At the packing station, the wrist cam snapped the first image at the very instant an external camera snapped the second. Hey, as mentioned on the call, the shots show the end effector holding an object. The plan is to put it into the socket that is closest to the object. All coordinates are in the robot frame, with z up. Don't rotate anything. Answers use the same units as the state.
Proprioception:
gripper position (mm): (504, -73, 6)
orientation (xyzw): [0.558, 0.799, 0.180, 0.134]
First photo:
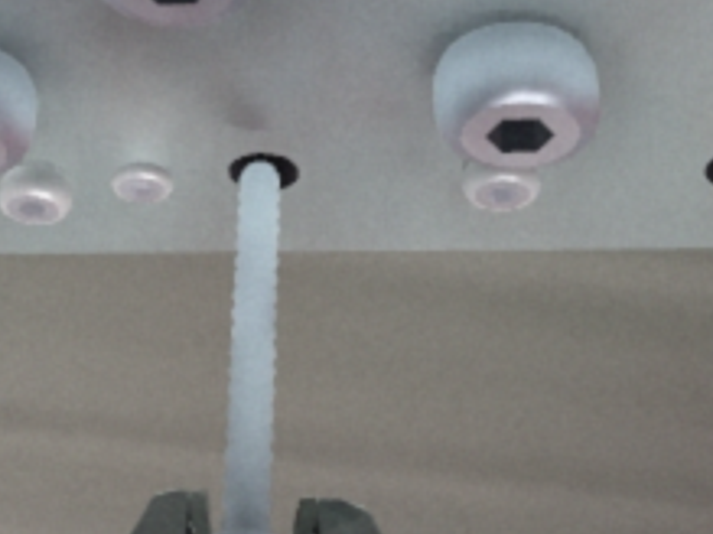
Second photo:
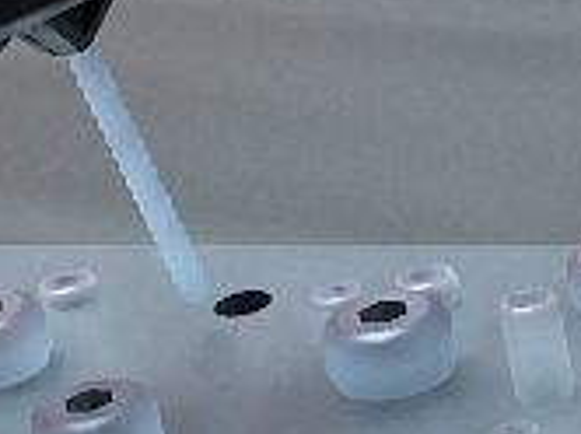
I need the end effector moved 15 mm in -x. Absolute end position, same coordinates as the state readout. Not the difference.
(489, -73, 6)

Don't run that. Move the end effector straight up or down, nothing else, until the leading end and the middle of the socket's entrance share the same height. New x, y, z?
(504, -73, 1)
